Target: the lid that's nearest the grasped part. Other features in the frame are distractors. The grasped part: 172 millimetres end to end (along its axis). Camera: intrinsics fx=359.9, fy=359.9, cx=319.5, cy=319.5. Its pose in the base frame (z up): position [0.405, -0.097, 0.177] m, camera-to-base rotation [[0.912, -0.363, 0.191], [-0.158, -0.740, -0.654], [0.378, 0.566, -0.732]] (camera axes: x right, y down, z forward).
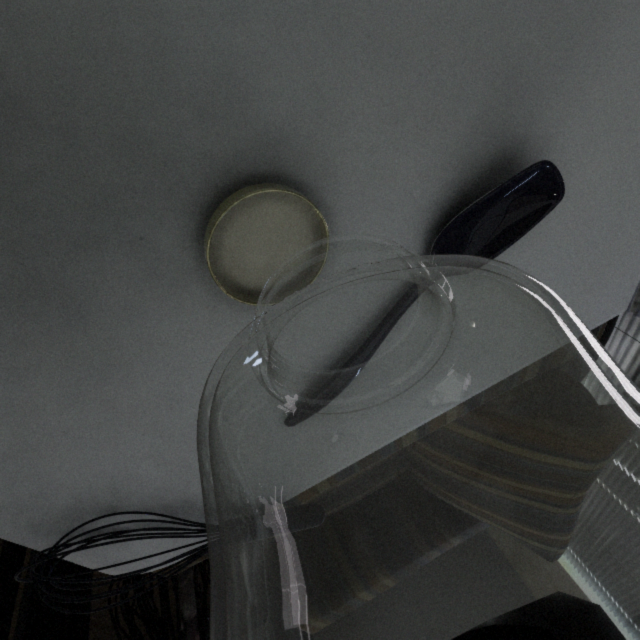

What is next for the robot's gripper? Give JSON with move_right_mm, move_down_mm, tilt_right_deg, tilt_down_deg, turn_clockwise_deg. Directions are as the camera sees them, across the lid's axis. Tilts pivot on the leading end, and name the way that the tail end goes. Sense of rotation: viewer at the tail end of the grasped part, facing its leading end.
{"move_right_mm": -3.0, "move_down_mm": 14.7, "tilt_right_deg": 11, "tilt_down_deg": -1, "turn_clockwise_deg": 0}

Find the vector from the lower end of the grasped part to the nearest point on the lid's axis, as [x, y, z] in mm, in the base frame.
[-5.5, -14.0, 0.0]

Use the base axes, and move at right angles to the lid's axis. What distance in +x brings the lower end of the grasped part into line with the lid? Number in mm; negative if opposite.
-5.5

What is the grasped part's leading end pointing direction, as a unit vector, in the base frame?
[0.18, -0.02, -0.98]

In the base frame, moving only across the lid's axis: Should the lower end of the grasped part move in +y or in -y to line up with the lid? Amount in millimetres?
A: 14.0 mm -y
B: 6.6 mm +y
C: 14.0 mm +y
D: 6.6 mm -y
A
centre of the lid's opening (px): x=271, y=253
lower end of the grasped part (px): x=342, y=313
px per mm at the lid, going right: 1.9
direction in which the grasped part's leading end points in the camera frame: [-0.20, -0.61, 0.77]
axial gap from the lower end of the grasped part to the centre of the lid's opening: 79.4 mm
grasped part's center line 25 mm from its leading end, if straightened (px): x=379, y=361
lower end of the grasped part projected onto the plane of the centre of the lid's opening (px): x=275, y=225
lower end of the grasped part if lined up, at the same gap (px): x=333, y=347
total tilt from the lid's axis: 10.5 degrees
